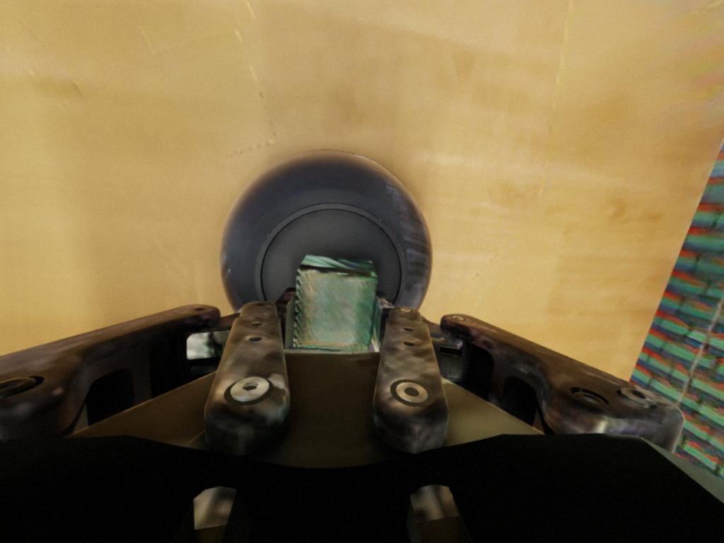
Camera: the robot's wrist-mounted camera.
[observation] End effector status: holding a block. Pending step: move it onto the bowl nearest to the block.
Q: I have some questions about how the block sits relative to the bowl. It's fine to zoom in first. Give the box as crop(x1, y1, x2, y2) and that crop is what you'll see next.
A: crop(150, 110, 510, 470)
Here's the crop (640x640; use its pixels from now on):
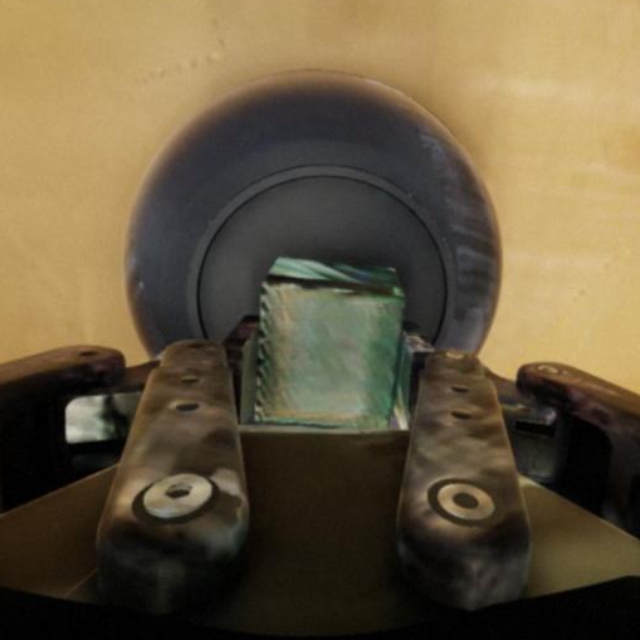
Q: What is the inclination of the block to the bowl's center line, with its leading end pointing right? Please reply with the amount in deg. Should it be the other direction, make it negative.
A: 5
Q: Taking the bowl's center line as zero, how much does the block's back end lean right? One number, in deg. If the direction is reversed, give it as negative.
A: -5
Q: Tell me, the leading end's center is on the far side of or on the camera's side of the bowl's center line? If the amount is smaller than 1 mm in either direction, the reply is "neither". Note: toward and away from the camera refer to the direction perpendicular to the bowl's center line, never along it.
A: far side
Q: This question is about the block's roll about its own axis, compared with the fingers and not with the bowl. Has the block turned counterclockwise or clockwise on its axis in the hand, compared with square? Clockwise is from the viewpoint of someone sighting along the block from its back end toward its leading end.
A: clockwise
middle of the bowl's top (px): (330, 299)
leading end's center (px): (332, 322)
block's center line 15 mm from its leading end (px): (331, 339)
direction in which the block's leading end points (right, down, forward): [-0.07, -0.27, 0.96]
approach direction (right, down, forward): [-0.15, -0.25, 0.96]
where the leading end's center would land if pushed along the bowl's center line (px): (331, 313)
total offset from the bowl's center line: 4.8 mm
